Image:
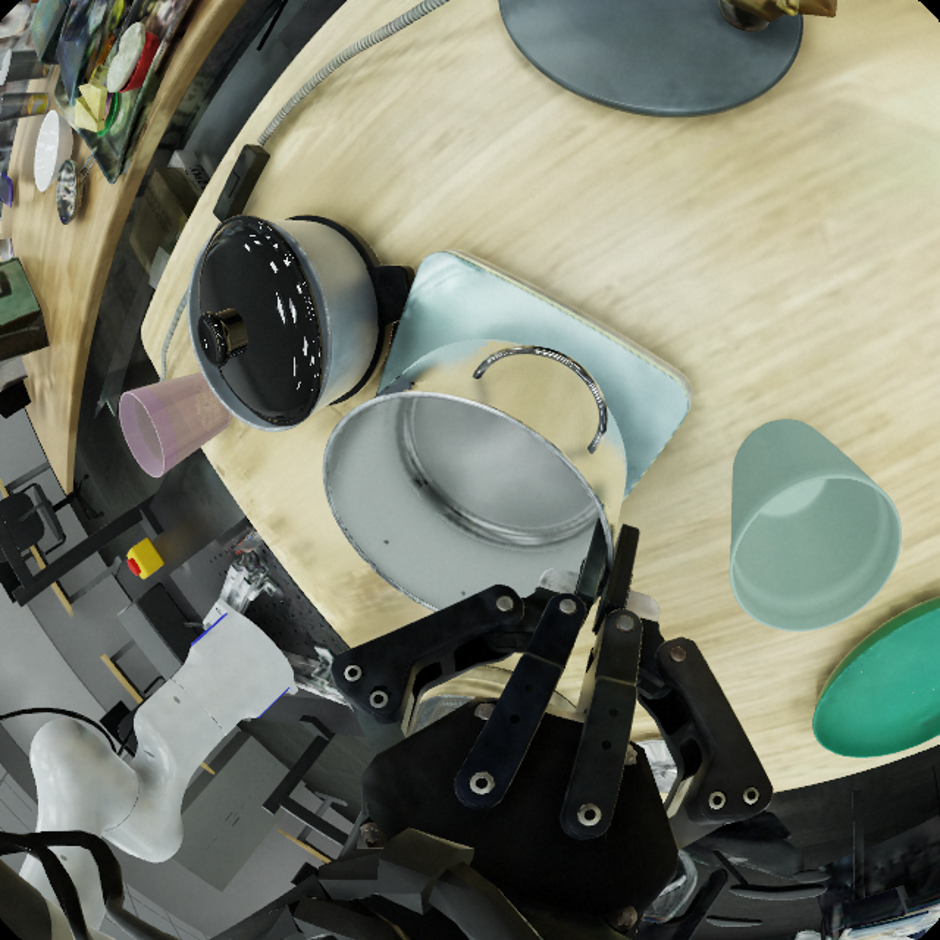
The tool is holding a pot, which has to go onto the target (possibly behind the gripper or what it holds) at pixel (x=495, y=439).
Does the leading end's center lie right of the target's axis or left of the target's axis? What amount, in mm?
right, 12.6 mm

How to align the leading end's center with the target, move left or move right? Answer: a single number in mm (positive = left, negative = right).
12.6

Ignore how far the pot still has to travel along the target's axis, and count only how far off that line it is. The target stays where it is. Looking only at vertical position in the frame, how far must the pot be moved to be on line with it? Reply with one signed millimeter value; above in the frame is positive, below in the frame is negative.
-5.5 mm

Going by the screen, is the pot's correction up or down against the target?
The correction is down on the screen.

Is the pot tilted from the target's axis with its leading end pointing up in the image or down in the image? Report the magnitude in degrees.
up, 10°

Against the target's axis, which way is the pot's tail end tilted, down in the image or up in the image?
down

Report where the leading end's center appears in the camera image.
[505, 450]

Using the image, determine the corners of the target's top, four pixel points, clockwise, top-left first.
[426, 242], [702, 395], [545, 596], [352, 471]

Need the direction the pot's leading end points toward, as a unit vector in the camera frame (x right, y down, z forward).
[0.39, -0.59, 0.71]

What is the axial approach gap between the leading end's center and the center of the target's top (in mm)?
21.1 mm

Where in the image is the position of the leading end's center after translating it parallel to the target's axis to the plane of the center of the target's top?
[518, 433]

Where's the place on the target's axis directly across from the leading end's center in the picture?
[479, 456]

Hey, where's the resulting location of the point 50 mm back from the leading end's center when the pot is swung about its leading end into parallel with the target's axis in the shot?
[460, 504]
